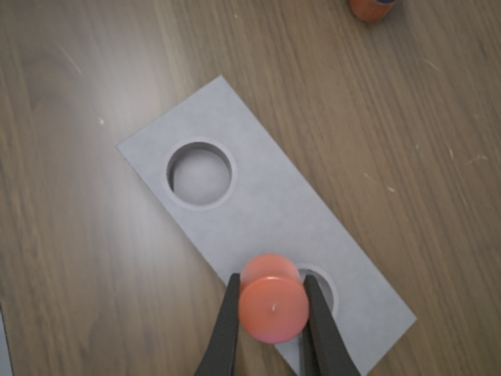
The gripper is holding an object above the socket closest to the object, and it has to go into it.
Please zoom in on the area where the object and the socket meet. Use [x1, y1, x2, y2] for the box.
[140, 156, 360, 376]
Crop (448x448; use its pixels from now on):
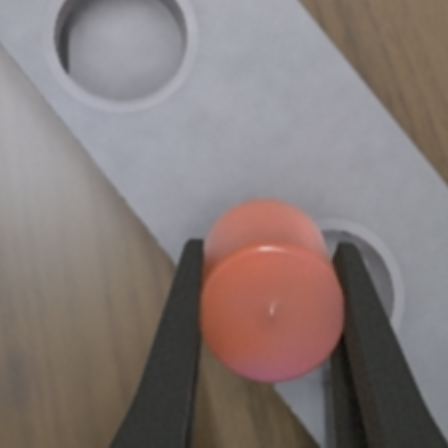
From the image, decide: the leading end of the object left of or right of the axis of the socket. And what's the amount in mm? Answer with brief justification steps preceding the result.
Leading end at [264, 259], socket at [331, 297]
Gap along the axis ≈ 5.4 mm
Pushed straight in, it lands at [259, 255]
Its miss has a component of 72.1 px left
Scale that way ≈ 4.24 px/mm
Offset = 72.1 / 4.24 = 17.0 mm
So: 17.0 mm left
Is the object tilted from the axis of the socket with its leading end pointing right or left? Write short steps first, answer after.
Leading end at [264, 259]
20 mm back along its center line: [270, 301]
If it were straight, that would be at [289, 275]
The difference has a component of 18.6 px left
At about 5.18 px/mm, that's 18.6 / 5.18 = 3.6 mm
Its tail end leans asin(3.6 / 20) = 10° that way, so its leading end points right
So: Right
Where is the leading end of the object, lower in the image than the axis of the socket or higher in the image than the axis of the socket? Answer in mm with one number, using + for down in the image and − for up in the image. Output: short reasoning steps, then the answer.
Leading end at [264, 259], socket at [331, 297]
Gap along the axis ≈ 5.4 mm
Pushed straight in, it lands at [259, 255]
Its miss has a component of 44.4 px up in the image
Scale that way ≈ 4.56 px/mm
Offset = 44.4 / 4.56 = 9.7 mm
So: -9.7
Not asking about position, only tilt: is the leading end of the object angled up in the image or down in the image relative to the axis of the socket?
Up
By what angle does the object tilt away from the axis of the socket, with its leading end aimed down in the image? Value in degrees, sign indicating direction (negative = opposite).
-14
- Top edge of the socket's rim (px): [330, 229]
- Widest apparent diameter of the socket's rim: 139 px
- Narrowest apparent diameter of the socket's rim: 126 px
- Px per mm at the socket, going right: 4.2
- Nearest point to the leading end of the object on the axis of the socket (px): [340, 302]
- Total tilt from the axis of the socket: 17°
